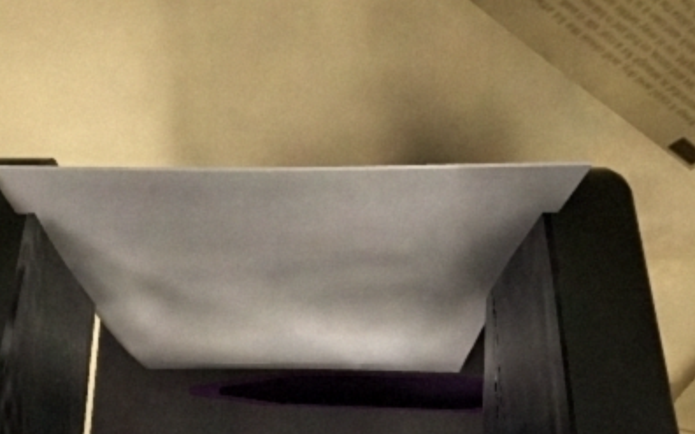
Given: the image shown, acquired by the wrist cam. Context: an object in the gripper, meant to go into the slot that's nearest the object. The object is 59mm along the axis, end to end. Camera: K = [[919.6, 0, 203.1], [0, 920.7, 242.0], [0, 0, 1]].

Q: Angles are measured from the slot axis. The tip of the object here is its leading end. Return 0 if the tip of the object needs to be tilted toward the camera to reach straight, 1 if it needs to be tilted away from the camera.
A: 0
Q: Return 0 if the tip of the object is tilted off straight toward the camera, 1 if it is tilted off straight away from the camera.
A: 1
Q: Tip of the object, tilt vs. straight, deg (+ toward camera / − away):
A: -6°
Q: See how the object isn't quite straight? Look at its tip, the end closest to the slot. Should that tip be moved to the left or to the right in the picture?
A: Left
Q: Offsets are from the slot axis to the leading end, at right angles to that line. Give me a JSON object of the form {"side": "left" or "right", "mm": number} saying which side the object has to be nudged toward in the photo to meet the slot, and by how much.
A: {"side": "right", "mm": 9.6}
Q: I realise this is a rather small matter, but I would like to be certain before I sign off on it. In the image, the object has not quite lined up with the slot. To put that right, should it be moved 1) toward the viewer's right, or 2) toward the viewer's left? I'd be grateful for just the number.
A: 1
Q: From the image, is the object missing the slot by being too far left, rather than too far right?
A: Yes
